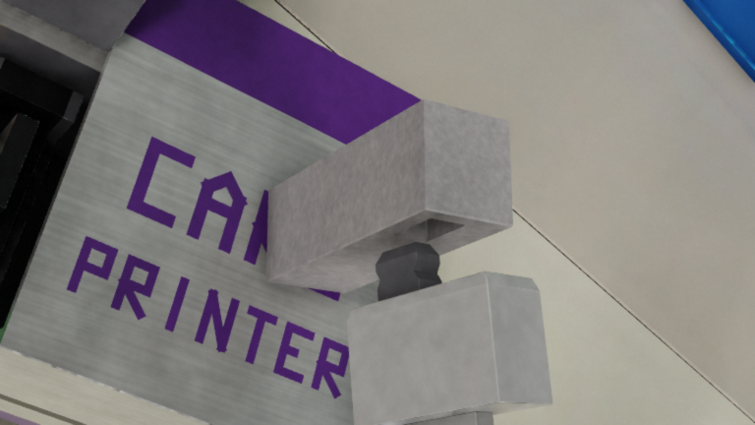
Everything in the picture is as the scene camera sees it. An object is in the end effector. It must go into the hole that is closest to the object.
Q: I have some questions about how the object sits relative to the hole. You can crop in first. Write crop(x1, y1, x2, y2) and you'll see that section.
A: crop(260, 135, 550, 425)
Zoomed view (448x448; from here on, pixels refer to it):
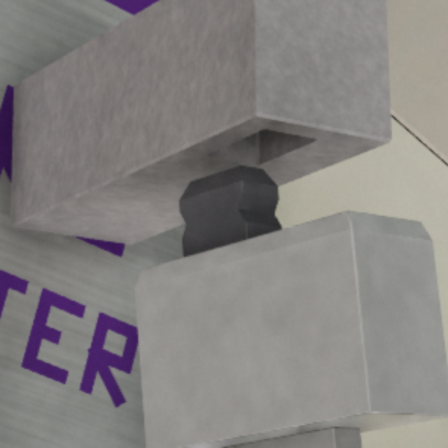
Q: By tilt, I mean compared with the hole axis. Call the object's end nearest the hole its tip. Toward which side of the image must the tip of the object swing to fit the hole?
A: Right
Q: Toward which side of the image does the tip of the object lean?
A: Left
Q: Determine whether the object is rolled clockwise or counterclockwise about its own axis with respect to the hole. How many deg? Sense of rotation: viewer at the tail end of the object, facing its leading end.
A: 11.2° clockwise
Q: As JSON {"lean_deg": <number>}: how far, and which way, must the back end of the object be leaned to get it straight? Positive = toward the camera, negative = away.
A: {"lean_deg": 2.1}
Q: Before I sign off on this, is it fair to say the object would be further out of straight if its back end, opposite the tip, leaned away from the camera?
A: Yes
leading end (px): (226, 174)
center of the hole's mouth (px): (261, 147)
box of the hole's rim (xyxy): [204, 128, 319, 165]
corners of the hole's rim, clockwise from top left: (204, 155), (264, 128), (319, 139), (258, 165)
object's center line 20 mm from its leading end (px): (237, 303)
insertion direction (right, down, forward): [0.00, -0.95, 0.31]
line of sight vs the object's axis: 76.0°
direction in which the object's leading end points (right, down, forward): [-0.08, -0.96, 0.27]
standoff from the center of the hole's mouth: 3.7 mm
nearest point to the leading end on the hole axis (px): (261, 171)
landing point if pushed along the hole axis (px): (226, 151)
